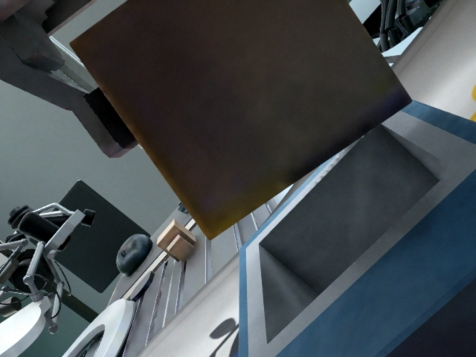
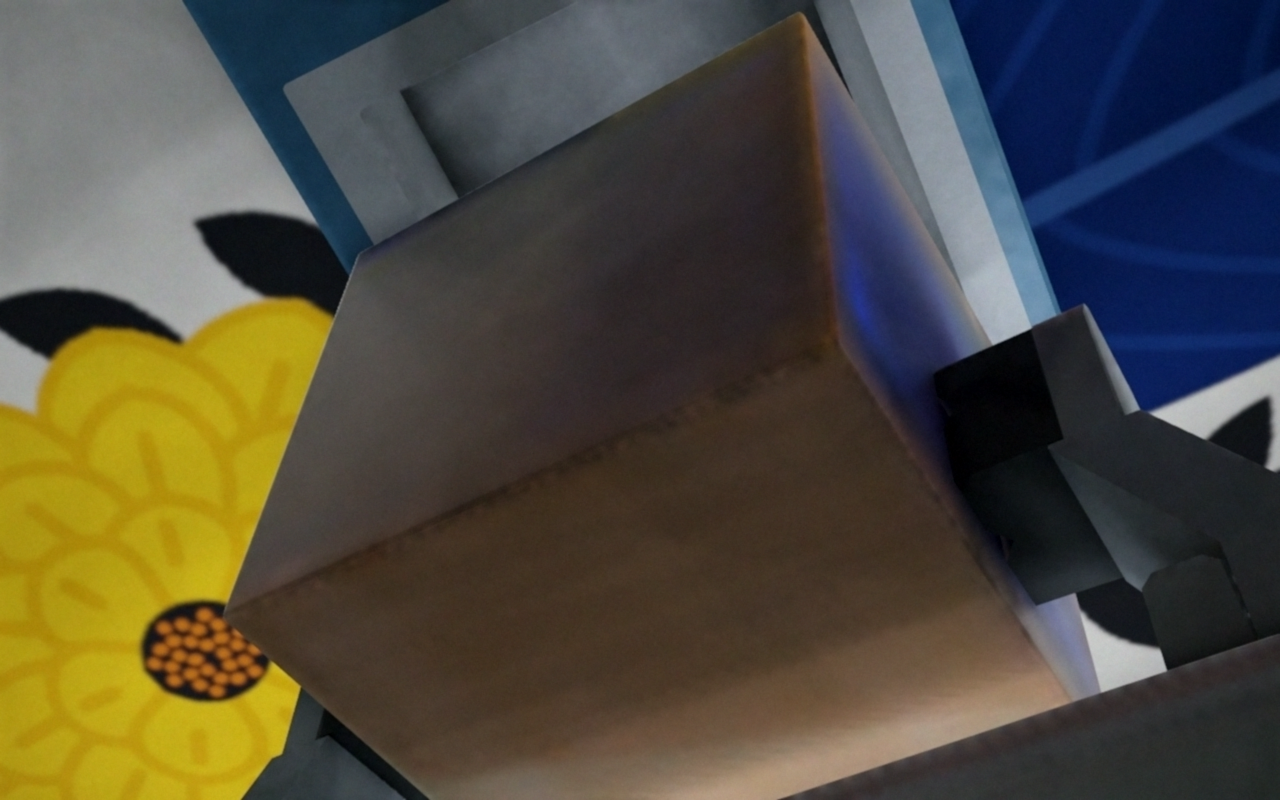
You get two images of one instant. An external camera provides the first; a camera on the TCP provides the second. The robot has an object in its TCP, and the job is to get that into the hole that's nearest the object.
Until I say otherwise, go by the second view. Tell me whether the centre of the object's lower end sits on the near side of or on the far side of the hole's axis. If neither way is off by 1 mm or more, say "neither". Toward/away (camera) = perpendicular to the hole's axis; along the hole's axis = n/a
far side
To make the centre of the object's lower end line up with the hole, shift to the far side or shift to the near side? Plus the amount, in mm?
near side, 8.7 mm
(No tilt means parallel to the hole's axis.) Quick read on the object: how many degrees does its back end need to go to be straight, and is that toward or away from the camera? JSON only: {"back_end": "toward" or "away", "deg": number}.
{"back_end": "toward", "deg": 11}
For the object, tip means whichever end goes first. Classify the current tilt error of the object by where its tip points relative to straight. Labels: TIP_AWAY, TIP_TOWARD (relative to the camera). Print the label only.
TIP_TOWARD
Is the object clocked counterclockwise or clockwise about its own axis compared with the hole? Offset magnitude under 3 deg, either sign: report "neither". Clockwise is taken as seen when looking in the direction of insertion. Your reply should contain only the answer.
counterclockwise
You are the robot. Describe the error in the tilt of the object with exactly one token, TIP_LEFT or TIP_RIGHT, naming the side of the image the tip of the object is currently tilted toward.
TIP_RIGHT
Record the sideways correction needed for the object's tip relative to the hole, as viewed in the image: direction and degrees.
Left, 12°
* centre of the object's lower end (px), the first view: (296, 164)
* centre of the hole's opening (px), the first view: (331, 215)
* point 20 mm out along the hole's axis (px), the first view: (280, 170)
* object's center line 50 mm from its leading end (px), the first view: (200, 24)
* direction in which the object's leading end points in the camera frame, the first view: [0.57, 0.82, 0.07]
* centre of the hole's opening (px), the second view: (680, 216)
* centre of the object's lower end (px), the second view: (699, 327)
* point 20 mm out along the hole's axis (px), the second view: (699, 269)
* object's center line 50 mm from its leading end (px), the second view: (691, 643)
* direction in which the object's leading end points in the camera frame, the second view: [0.05, -0.63, 0.78]
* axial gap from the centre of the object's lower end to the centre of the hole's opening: 15.7 mm
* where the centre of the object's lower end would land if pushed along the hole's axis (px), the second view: (684, 282)
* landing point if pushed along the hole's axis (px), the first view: (333, 197)
